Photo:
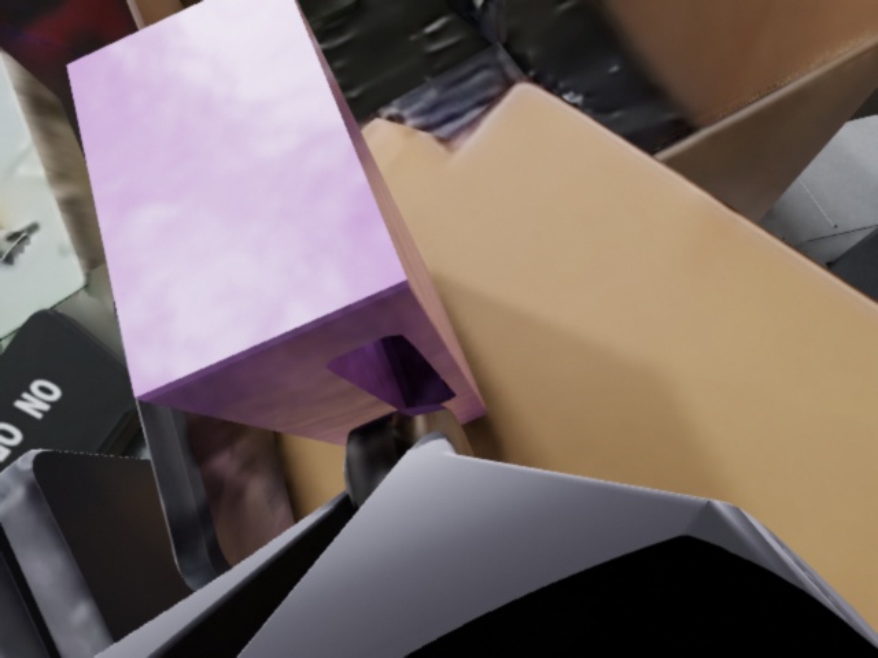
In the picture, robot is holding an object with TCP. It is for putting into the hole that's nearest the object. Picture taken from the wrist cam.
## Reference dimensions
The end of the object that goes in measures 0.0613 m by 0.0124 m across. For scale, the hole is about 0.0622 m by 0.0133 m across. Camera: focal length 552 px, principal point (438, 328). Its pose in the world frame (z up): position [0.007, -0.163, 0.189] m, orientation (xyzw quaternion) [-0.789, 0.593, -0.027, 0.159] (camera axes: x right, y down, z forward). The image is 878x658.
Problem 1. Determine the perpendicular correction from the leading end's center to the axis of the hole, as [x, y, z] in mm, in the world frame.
[1.8, -2.2, 1.2]
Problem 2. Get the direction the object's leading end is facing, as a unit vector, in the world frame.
[0.76, 0.63, 0.16]
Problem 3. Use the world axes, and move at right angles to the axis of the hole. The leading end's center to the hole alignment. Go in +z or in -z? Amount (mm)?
1.2 mm +z
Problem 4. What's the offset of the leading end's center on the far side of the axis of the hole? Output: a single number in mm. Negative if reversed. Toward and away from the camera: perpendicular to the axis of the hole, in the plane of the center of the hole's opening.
1.6
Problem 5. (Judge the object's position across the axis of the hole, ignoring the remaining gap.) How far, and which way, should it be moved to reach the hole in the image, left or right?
2.6 mm right
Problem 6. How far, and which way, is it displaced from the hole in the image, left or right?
2.6 mm left
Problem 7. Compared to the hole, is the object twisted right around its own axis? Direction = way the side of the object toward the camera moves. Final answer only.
No
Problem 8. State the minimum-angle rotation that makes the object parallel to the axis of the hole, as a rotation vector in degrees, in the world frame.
[-6, 7, -1]
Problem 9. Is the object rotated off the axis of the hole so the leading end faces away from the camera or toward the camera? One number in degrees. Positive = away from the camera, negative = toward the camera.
-9
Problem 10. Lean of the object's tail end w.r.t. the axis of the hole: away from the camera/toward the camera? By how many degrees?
9° away
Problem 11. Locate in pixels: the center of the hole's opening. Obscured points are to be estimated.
(406, 384)
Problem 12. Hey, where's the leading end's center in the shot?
(403, 413)
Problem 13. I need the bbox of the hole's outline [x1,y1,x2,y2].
[319, 329, 457, 416]
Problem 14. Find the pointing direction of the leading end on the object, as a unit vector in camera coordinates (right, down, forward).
[-0.39, -0.91, 0.16]
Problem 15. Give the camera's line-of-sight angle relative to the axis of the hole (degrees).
76
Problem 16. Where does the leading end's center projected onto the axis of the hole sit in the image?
(415, 406)
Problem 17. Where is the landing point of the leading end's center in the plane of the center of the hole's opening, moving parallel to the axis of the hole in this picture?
(395, 391)
